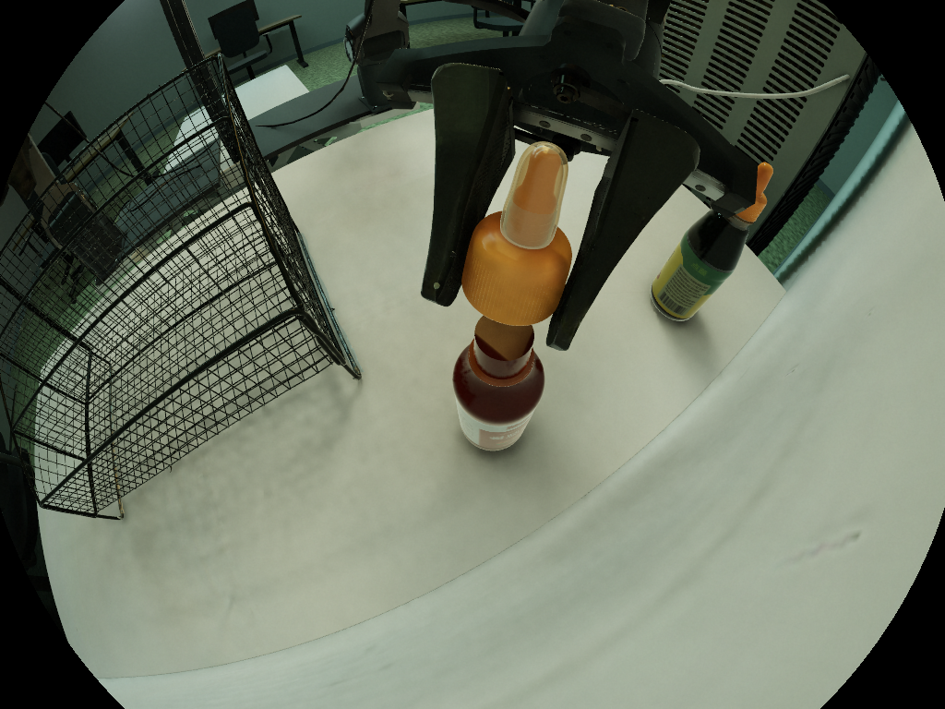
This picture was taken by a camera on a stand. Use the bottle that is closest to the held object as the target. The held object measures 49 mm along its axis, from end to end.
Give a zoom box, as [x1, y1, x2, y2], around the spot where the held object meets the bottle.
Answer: [350, 90, 720, 460]
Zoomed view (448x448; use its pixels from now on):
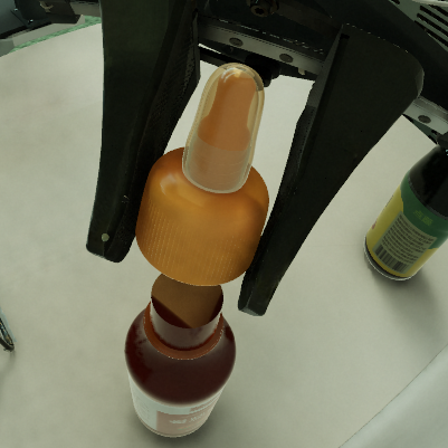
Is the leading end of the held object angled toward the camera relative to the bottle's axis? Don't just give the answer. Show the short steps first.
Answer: If it were straight, the held object would be seen about 37° from end-on
It's seen about 44° from end-on
Its top leans 44 - 37 = 7° away from the camera, so its leading end points toward the camera
Final answer: yes
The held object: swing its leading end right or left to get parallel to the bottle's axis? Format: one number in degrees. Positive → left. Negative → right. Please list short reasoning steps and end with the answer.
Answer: Leading end at [195, 238]
30 mm back along its center line: [221, 147]
If it were straight, that would be at [206, 155]
The difference has a component of 13.6 px right
At about 4.65 px/mm, that's 13.6 / 4.65 = 2.9 mm
Its top leans asin(2.9 / 30) = 6° that way, so its leading end points left
Final answer: -6
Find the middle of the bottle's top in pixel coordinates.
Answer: [187, 295]
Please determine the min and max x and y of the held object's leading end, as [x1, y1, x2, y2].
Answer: [135, 197, 253, 286]
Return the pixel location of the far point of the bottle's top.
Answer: [192, 264]
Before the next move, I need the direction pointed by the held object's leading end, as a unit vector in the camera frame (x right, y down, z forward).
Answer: [-0.11, 0.52, 0.85]
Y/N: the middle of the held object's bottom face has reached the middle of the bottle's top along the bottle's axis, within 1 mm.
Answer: no
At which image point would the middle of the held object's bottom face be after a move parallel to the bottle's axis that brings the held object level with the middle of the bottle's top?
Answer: [187, 295]
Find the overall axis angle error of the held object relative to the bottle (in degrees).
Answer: 9°
